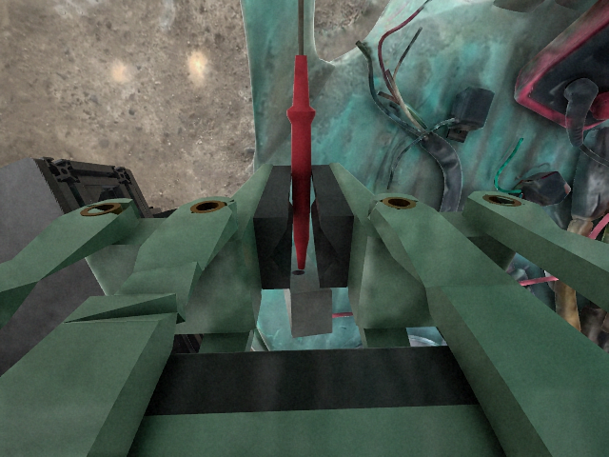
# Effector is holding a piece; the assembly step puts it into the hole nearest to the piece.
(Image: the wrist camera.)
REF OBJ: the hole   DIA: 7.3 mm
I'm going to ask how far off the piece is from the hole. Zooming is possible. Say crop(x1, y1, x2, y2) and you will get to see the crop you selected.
crop(240, 190, 340, 290)
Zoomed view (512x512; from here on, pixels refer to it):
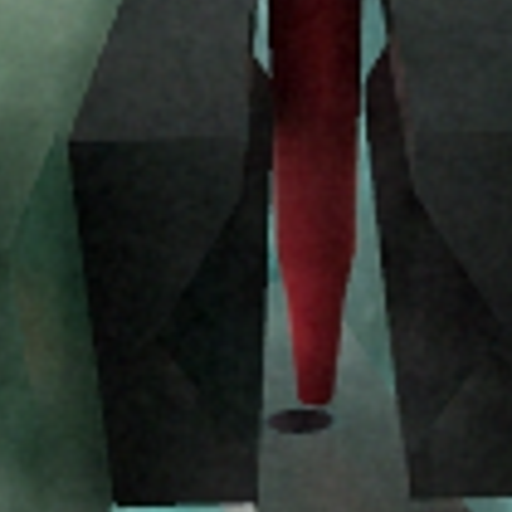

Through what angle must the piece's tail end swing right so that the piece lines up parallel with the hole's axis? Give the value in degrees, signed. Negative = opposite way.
-1.1

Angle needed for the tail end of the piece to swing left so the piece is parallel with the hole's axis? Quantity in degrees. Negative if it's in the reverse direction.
1.1

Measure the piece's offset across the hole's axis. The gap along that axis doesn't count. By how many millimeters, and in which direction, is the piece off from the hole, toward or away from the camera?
5 mm toward the camera

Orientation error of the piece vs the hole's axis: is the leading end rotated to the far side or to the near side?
far side
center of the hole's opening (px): [300, 420]
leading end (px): [316, 394]
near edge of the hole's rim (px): [300, 433]
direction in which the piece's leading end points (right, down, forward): [0.00, 0.85, 0.53]
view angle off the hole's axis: 69.7°
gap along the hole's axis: 0.5 cm
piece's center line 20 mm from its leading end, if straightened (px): [309, 198]
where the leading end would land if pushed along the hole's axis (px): [317, 439]
